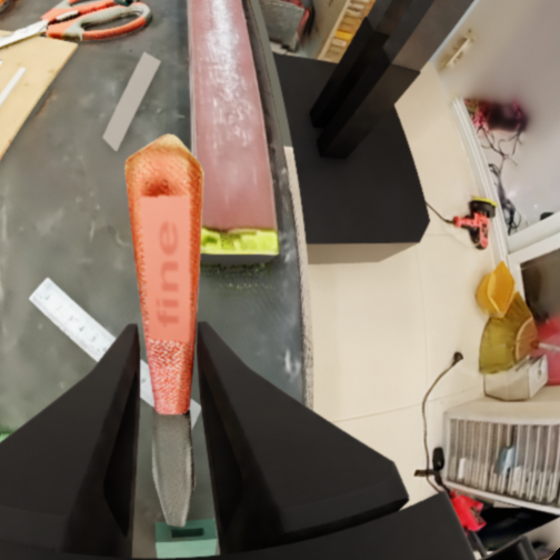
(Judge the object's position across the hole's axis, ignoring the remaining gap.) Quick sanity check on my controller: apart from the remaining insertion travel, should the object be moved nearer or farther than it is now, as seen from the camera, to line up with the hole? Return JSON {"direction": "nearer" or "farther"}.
{"direction": "nearer"}
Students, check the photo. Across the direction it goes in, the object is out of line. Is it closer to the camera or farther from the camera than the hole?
Farther
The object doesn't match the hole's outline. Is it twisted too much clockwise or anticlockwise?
clockwise
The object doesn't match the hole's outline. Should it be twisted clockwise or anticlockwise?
anticlockwise
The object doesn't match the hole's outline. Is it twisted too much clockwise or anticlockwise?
clockwise
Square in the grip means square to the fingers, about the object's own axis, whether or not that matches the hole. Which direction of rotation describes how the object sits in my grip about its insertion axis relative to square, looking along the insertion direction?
Clockwise
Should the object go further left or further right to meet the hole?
right
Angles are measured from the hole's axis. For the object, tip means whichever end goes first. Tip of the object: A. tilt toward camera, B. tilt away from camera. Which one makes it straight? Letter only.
A
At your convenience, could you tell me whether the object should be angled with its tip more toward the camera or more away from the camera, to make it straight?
Toward
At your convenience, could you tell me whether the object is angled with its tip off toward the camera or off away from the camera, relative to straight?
Away
